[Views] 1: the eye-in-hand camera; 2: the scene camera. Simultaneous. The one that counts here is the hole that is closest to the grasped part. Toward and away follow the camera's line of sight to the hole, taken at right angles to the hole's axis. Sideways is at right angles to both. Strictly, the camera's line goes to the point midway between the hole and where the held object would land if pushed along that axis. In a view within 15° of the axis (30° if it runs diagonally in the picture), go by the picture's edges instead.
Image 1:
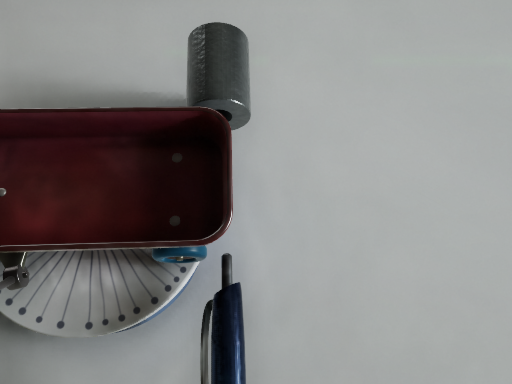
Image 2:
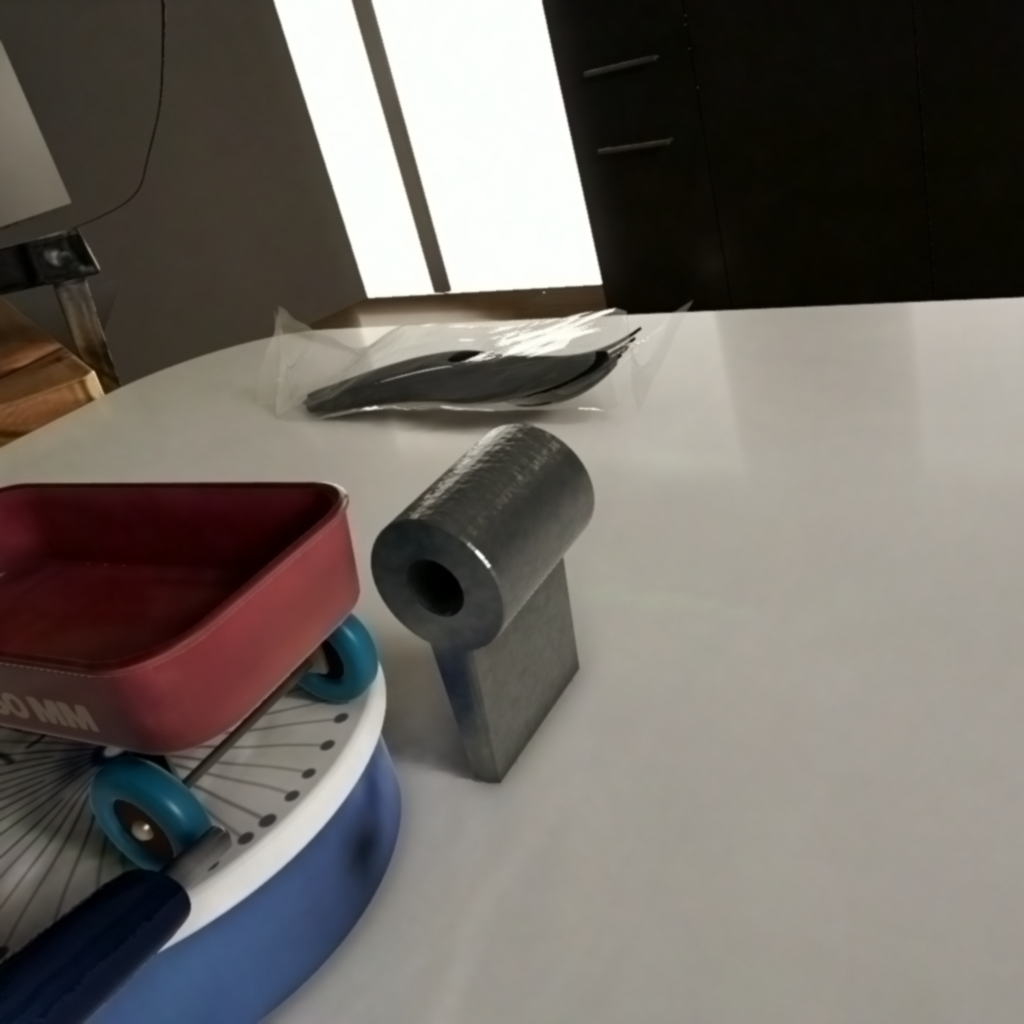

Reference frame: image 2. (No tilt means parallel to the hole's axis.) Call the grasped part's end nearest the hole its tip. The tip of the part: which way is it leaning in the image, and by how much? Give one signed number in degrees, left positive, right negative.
-5.9°

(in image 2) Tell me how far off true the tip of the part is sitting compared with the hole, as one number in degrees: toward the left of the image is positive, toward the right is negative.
-5.9°

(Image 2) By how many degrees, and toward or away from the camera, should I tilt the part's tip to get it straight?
5.4 degrees, toward the camera.

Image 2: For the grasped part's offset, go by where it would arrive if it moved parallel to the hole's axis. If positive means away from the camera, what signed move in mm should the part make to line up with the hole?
+2 mm

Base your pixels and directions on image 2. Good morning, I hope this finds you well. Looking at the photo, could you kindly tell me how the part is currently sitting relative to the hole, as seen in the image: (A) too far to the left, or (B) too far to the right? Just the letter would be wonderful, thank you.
B

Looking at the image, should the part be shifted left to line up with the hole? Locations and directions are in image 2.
Yes

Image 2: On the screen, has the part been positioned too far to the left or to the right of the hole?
It has been positioned too far to the right.
